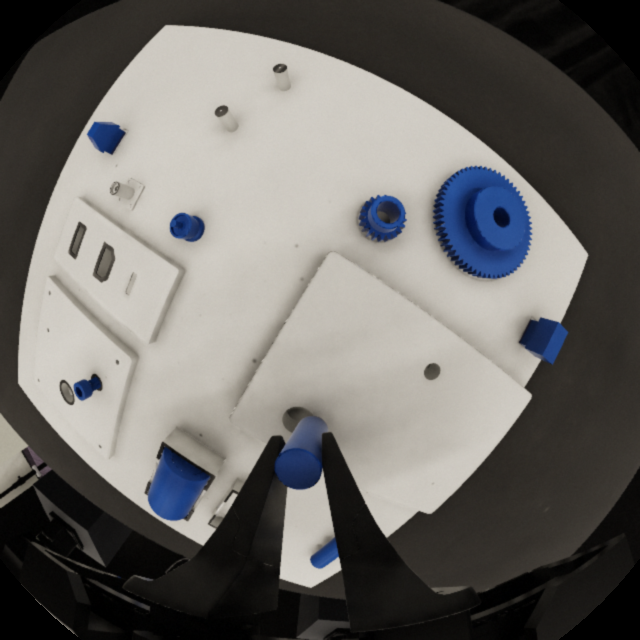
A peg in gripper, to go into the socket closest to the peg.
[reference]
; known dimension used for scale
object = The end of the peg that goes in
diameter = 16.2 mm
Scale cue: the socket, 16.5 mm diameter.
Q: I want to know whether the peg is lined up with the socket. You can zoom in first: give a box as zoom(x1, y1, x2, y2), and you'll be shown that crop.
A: zoom(210, 370, 390, 550)
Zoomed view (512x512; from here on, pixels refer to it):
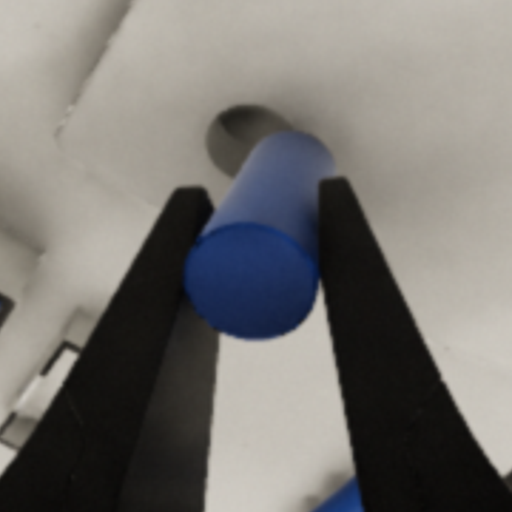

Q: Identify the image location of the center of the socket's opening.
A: [251, 145]

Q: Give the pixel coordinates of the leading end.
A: [291, 172]

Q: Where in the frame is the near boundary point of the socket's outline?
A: [257, 105]

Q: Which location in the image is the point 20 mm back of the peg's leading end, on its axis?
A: [278, 206]

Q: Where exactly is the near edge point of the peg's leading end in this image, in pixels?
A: [300, 130]

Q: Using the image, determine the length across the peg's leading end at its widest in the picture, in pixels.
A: 90 px

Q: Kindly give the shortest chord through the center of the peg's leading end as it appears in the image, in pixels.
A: 84 px

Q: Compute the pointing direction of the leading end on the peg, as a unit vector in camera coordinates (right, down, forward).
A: [0.08, 0.12, 0.99]

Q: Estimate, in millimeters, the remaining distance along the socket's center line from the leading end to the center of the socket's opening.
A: 4.6 mm

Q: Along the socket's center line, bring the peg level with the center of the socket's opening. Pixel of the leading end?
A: [293, 159]

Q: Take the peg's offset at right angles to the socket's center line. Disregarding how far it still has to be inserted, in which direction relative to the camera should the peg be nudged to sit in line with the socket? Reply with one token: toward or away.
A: toward

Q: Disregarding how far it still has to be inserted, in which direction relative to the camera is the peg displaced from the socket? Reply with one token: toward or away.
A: away

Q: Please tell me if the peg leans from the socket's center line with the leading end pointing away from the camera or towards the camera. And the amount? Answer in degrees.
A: Away, 15°

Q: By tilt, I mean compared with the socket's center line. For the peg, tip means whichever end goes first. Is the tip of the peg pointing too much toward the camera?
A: No

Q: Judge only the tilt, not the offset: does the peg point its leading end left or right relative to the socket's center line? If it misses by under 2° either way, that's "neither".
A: Right

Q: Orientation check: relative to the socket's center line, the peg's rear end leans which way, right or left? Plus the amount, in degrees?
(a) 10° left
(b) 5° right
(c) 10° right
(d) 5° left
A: d

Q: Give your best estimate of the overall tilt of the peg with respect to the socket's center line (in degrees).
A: 16°
